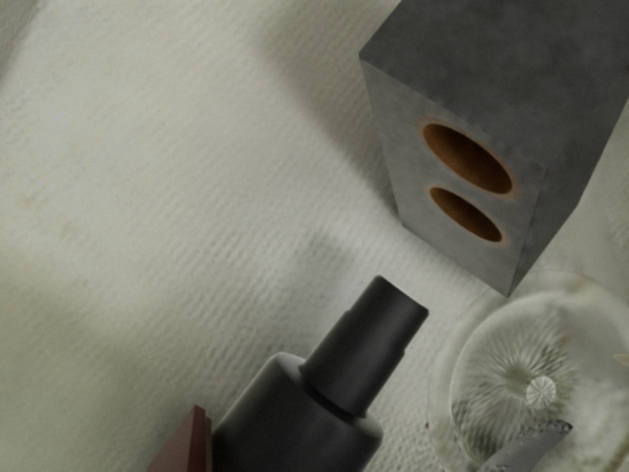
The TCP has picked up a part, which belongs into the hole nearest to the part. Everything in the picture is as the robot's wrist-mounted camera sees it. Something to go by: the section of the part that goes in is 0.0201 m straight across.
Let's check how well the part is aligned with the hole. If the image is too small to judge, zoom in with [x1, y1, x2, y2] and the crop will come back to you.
[180, 102, 550, 472]
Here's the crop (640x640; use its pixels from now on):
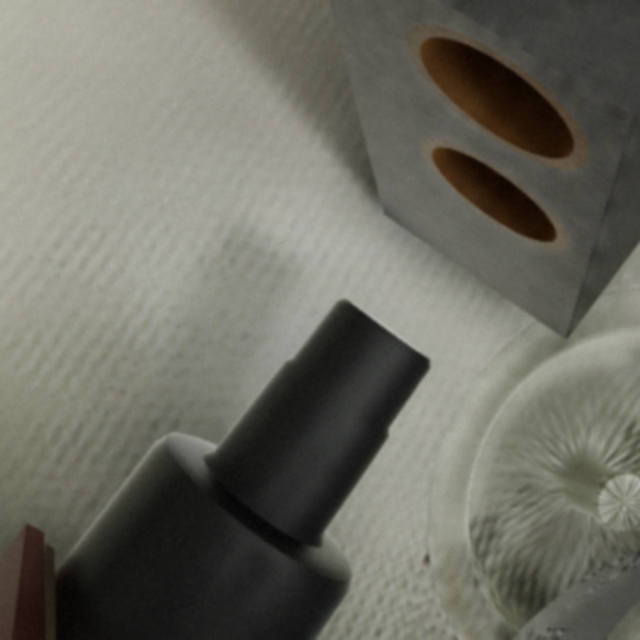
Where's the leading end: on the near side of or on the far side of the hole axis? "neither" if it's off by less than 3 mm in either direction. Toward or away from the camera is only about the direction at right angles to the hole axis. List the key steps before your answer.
Leading end at [387, 328], hole at [492, 195]
Gap along the axis ≈ 24.1 mm
Pushed straight in, it lands at [481, 205]
Its miss has a component of 14.8 px to the far side
Scale that way ≈ 1.76 px/mm
Offset = 14.8 / 1.76 = 8.4 mm
So: far side
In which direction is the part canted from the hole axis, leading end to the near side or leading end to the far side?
near side
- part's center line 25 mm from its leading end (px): [291, 460]
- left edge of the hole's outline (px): [432, 150]
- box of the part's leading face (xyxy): [341, 294, 434, 362]
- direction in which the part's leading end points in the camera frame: [0.58, -0.81, -0.04]
